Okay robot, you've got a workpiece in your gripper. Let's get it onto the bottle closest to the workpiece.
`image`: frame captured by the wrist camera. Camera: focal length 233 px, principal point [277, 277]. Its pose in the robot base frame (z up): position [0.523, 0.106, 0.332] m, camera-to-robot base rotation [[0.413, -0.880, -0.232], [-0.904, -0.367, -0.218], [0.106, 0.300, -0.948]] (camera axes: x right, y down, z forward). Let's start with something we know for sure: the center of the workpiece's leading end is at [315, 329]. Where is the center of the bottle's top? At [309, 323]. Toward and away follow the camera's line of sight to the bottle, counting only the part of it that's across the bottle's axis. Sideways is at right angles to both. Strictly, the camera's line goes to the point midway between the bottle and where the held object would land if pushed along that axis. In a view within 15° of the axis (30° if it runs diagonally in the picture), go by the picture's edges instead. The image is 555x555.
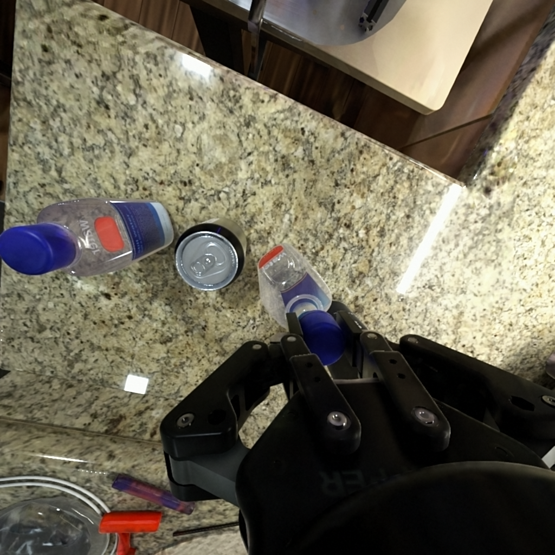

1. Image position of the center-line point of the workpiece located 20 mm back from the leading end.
[322, 343]

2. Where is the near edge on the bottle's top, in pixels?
[302, 310]

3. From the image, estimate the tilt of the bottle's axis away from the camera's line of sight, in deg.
32°

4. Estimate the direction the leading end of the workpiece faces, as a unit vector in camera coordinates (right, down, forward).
[-0.05, -0.22, 0.97]

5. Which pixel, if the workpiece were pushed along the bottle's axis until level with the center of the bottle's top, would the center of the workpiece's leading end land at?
[311, 321]

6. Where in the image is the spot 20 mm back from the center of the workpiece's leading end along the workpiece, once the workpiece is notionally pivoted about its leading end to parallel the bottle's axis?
[323, 346]

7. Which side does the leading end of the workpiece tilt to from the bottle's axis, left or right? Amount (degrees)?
Right, 1°

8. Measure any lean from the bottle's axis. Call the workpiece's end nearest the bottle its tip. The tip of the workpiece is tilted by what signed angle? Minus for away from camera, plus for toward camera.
-6°

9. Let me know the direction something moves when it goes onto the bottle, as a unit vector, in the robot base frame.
[0.00, 0.00, -1.00]

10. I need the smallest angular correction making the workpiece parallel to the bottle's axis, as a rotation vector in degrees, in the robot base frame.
[5, -3, 0]

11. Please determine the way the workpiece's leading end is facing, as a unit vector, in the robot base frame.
[-0.05, -0.09, -0.99]

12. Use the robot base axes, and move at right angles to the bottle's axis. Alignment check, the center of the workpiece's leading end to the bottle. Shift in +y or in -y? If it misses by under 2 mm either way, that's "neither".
neither
